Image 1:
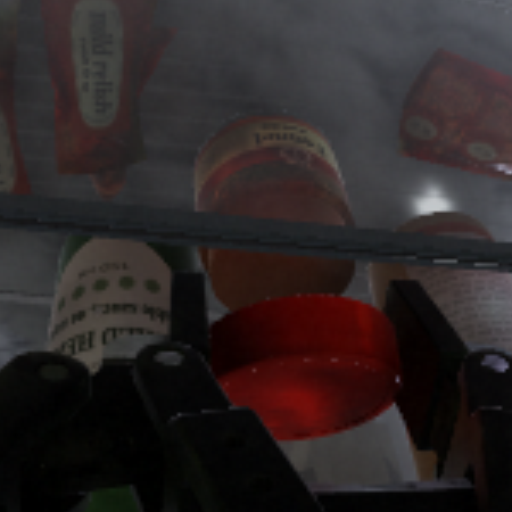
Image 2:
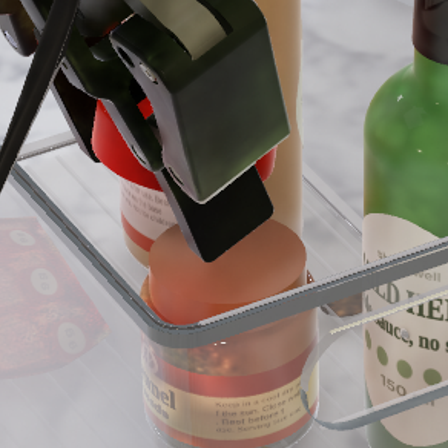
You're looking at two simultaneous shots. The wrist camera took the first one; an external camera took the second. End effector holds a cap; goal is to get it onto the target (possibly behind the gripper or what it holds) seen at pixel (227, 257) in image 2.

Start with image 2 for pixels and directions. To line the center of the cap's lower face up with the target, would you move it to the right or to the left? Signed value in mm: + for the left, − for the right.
-10.0
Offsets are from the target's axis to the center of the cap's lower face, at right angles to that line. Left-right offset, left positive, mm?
10.0 mm
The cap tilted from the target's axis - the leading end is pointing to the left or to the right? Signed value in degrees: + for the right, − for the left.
-9
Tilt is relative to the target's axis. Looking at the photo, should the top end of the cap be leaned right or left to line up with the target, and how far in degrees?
Left, 9°
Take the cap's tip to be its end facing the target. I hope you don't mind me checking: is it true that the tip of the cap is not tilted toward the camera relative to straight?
No
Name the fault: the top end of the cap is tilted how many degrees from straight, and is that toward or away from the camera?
6 degrees away from the camera
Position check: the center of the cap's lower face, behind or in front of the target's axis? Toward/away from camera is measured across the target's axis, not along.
In front
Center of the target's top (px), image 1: (283, 272)
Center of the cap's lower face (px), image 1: (294, 349)
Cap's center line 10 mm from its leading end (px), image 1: (298, 390)
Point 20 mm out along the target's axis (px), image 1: (293, 328)
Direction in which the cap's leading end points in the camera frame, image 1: [0.02, -0.76, 0.65]
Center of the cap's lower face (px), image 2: (183, 152)
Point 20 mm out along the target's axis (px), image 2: (225, 191)
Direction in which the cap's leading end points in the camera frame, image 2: [-0.15, 0.86, 0.48]
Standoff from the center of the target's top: 39.9 mm
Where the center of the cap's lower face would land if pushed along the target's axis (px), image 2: (187, 286)
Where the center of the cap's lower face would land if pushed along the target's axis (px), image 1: (273, 230)
